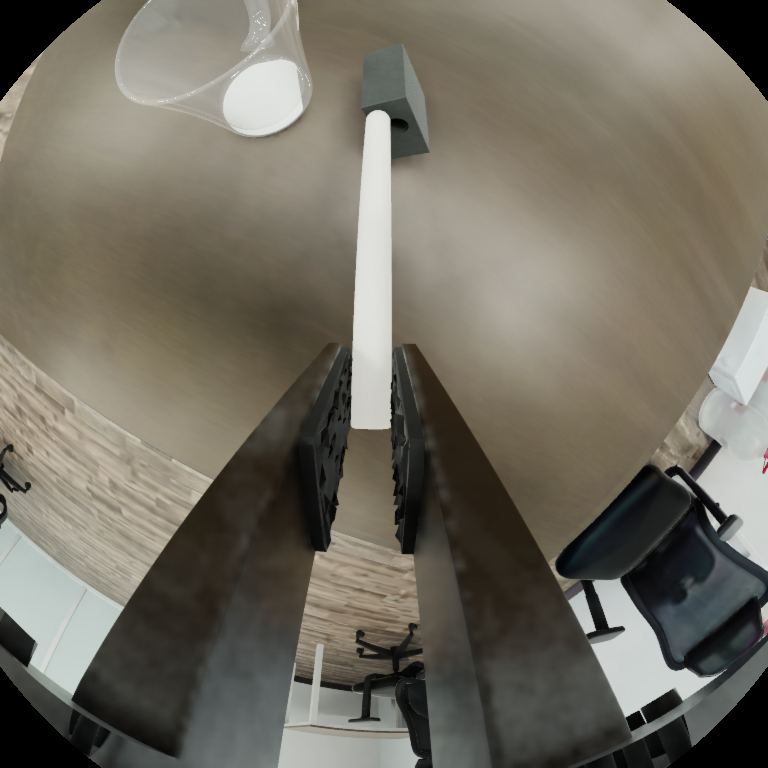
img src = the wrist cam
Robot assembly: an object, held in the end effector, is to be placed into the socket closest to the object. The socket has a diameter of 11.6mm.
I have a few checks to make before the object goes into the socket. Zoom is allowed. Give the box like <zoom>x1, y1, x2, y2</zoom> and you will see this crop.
<zoom>320, 90, 430, 200</zoom>
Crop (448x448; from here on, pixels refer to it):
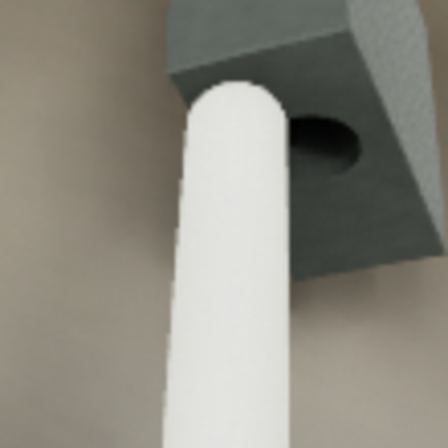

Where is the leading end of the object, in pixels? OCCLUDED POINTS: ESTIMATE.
(237, 110)

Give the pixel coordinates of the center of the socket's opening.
(311, 148)

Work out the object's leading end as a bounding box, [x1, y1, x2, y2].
[193, 77, 280, 142]

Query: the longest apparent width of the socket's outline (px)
100 px

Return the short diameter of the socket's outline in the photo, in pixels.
64 px

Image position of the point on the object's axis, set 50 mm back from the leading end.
(227, 403)

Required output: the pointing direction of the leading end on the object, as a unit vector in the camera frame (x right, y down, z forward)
[0.01, -0.99, 0.17]

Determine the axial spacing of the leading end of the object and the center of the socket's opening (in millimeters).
1.5 mm

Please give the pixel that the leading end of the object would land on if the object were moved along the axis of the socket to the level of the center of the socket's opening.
(237, 102)

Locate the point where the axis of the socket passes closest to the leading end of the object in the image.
(311, 156)

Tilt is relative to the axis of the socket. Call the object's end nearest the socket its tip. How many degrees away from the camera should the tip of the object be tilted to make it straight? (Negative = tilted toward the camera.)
-9.2°

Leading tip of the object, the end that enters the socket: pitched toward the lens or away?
Away

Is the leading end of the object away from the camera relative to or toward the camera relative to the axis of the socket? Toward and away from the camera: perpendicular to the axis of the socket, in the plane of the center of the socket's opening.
toward

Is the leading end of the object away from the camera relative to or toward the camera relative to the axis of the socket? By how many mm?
toward, 8.1 mm

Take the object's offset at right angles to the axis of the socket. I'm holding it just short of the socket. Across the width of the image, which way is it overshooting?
To the left.

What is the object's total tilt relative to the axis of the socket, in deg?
9.2°
